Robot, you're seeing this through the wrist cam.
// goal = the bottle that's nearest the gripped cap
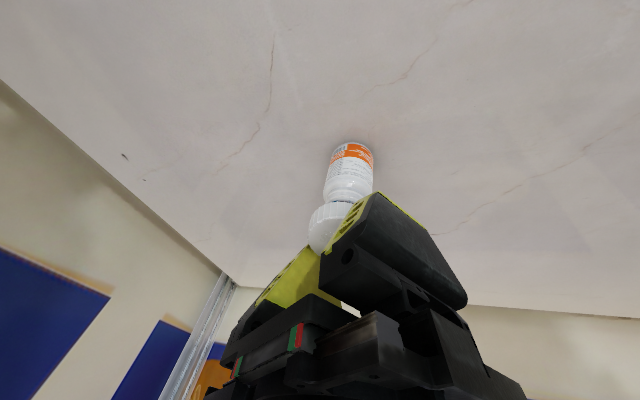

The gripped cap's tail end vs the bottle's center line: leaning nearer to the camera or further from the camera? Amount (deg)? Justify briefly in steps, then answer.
Leading end at (340, 225)
10 mm back along its center line: (339, 235)
If it were straight, that would be at (338, 237)
The difference has a component of 1.7 px nearer to the camera
At about 0.84 px/mm, that's 1.7 / 0.84 = 2.0 mm
Its tail end leans asin(2.0 / 10) = 12° that way, so its leading end points further from the camera
Answer: 12 degrees nearer

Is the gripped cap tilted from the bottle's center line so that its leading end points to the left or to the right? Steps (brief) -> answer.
Leading end at (340, 225)
10 mm back along its center line: (339, 235)
If it were straight, that would be at (338, 237)
The difference has a component of 1.1 px to the right
At about 1.52 px/mm, that's 1.1 / 1.52 = 0.7 mm
Its tail end leans asin(0.7 / 10) = 4° that way, so its leading end points to the left
Answer: left

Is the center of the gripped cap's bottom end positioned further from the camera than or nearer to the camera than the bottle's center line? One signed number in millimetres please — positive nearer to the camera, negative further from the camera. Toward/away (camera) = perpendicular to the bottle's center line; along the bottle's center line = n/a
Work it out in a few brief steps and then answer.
Leading end at (340, 225), bottle at (344, 215)
Gap along the axis ≈ 26.9 mm
Pushed straight on, it lands at (344, 197)
Its miss has a component of 17.3 px nearer to the camera
Scale that way ≈ 0.82 px/mm
Offset = 17.3 / 0.82 = 21.1 mm
Answer: 21.1

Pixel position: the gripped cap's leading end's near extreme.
(342, 201)

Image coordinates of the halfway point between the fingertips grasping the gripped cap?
(339, 223)

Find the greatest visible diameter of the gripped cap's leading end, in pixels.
61

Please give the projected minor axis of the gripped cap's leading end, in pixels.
45

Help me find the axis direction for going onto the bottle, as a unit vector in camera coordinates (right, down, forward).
[0.18, -0.73, 0.66]

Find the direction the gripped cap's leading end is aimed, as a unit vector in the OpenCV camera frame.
[0.10, -0.59, 0.80]

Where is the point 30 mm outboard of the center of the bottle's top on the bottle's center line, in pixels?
(340, 246)
